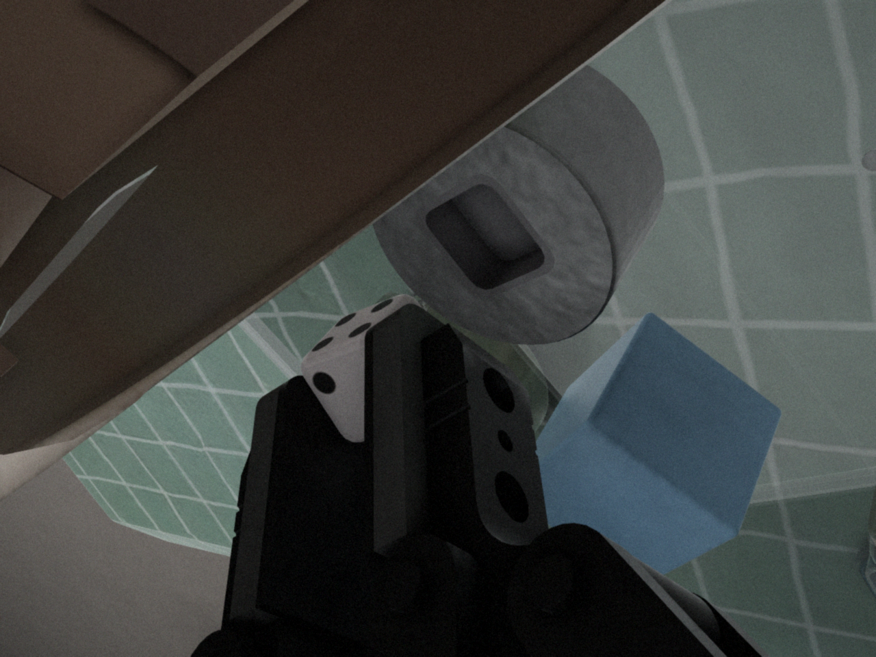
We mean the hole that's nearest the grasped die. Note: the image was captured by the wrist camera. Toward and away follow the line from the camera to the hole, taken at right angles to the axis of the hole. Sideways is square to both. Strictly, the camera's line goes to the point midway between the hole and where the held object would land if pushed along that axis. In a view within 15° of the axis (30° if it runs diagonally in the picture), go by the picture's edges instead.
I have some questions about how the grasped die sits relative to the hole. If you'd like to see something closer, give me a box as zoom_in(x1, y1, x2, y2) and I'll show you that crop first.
zoom_in(270, 90, 660, 480)
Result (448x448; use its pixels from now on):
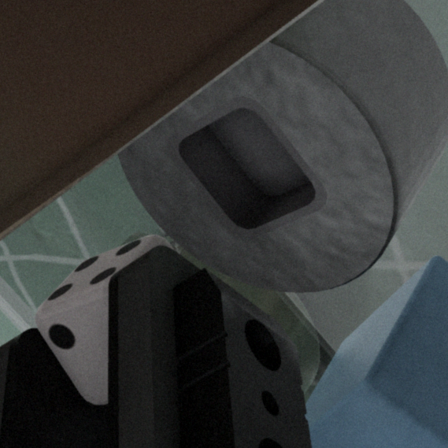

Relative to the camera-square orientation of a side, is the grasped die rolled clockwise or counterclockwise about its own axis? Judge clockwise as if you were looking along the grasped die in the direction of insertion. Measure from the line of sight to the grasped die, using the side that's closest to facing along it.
Clockwise

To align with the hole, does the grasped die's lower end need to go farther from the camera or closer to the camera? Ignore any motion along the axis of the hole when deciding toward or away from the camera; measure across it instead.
Farther

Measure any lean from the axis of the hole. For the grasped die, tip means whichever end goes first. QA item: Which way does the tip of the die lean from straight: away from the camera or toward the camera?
The tip leans 13.0° away from the camera.

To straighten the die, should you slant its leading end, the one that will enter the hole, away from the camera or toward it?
toward

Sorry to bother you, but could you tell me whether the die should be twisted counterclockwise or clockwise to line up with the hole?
Counterclockwise

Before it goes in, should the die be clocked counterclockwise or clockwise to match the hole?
counterclockwise
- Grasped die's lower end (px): [150, 289]
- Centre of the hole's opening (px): [245, 171]
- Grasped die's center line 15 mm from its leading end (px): [101, 349]
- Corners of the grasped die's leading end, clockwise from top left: [80, 258], [166, 224], [223, 320], [136, 348]
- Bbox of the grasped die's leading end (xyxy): [80, 224, 223, 348]
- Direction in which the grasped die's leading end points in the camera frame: [0.38, -0.49, 0.79]
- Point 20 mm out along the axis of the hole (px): [183, 248]
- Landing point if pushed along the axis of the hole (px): [250, 164]
